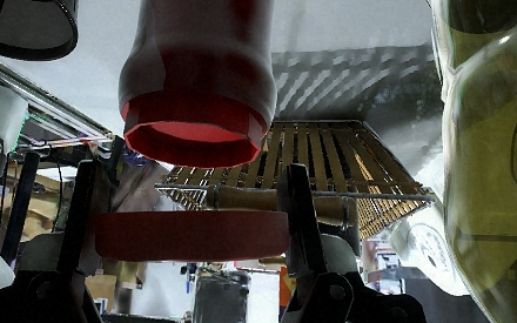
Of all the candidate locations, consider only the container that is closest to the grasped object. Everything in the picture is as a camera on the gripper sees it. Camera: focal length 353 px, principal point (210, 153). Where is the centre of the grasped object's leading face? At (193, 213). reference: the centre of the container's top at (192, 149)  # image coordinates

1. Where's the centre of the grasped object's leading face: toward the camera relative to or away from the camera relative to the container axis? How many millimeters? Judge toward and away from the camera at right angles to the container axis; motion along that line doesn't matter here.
Toward, 18.3 mm

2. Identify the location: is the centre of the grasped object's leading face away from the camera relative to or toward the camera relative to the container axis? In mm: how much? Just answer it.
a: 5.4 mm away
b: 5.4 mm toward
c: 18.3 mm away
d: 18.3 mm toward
d

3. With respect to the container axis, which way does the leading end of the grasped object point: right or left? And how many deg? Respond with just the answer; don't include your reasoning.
Left, 6 deg

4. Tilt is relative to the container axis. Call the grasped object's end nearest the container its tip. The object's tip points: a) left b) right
a

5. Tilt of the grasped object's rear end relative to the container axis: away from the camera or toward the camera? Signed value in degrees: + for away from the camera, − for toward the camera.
8

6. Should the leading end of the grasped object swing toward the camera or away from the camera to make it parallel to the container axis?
Away

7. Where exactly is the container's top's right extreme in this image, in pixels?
(258, 156)

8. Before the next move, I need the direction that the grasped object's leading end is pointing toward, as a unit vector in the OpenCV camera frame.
[-0.01, -0.98, 0.19]

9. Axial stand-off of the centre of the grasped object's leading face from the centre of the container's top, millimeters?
30.6 mm

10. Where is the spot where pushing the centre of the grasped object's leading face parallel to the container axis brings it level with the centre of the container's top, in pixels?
(201, 133)

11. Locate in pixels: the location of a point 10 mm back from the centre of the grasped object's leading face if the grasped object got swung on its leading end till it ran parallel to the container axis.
(190, 242)
